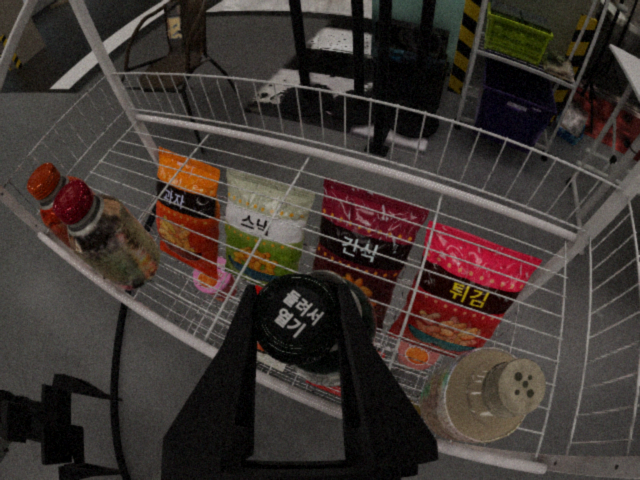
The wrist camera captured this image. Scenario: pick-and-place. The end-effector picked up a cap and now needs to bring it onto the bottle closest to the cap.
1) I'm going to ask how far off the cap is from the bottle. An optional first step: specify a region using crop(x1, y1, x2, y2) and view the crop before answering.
crop(190, 240, 400, 450)
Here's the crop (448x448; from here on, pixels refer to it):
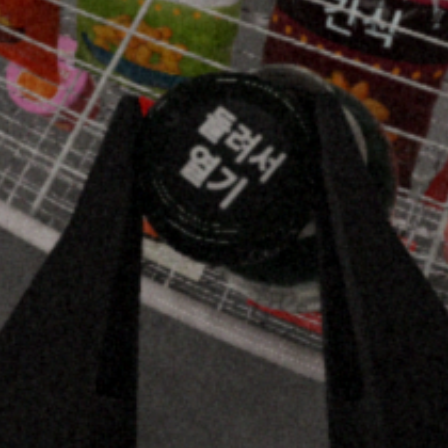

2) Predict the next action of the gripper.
Swing the cap's back end 7 deg left and 3 deg away from the camera, pivoting on its leading end. Move the cap 14.0 mm right and 12.6 mm away from the camera. Then guide it straight on.

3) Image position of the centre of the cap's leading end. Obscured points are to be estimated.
(228, 179)

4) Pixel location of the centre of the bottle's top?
(276, 124)

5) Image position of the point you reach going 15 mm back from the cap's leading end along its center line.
(227, 158)

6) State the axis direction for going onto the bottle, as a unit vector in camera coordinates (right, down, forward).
[0.07, 0.50, 0.87]

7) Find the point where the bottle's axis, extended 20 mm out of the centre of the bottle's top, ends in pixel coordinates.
(269, 91)

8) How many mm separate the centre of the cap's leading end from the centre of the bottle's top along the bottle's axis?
12.2 mm

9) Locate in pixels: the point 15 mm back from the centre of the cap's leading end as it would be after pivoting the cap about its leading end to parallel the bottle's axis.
(217, 158)
